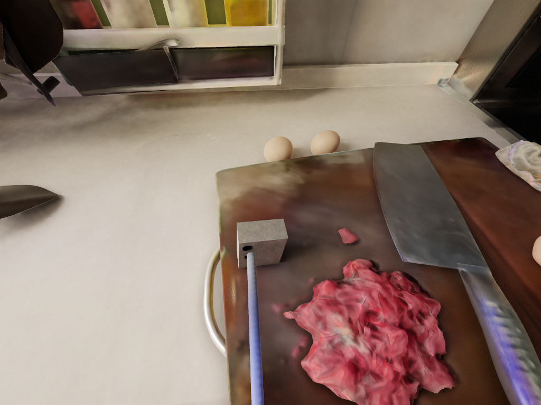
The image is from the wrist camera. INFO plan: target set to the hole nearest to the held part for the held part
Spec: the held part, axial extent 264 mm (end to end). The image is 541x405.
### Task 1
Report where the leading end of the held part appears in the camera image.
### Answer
(251,253)

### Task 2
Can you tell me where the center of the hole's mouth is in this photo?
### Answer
(247,248)

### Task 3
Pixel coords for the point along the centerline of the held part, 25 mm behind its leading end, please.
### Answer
(252,282)

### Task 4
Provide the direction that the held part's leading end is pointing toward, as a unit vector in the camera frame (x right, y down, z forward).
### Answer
[-0.10, -0.69, 0.71]

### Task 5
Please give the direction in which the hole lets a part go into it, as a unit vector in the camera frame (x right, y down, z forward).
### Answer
[-0.18, -0.78, 0.60]

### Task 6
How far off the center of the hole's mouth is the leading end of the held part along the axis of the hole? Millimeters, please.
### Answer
6.3 mm

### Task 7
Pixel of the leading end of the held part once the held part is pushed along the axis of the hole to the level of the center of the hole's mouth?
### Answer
(250,246)

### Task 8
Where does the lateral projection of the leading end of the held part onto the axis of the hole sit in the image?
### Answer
(248,255)

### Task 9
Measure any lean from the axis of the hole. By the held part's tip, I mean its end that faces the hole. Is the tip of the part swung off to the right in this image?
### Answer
Yes.

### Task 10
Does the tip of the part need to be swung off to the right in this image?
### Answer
No.

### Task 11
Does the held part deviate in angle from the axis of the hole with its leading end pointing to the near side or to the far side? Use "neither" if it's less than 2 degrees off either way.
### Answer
Far side

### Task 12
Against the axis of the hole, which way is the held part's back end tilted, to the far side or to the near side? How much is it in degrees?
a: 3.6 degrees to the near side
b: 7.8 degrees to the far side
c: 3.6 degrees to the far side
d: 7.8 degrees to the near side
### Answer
d
